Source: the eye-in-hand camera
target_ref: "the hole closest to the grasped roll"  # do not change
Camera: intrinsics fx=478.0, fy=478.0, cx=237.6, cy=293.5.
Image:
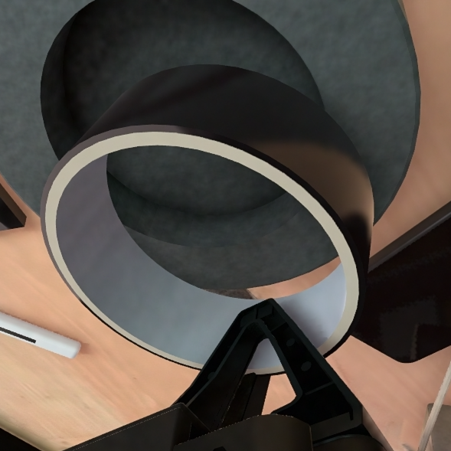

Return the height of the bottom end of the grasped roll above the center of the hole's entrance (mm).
14.3
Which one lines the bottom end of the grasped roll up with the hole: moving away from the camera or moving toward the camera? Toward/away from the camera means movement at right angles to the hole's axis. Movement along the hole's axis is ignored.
Toward
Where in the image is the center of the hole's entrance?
(183, 145)
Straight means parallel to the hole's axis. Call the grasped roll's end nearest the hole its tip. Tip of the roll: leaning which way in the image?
Right
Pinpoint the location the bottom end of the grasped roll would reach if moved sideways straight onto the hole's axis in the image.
(173, 173)
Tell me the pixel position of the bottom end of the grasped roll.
(226, 211)
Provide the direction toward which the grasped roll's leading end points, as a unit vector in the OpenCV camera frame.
[0.25, -0.71, 0.65]
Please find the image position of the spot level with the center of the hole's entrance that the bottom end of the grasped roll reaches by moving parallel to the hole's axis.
(233, 181)
